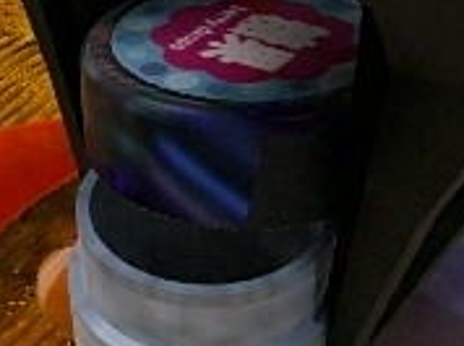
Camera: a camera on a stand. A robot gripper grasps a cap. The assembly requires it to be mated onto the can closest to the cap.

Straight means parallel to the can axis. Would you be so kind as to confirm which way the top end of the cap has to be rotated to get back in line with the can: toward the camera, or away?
Toward
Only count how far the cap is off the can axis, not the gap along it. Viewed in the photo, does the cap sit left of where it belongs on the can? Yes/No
No
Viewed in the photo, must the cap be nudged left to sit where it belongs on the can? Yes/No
Yes
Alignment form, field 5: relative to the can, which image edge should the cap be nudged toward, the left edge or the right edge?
Left edge
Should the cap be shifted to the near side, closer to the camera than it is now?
Yes
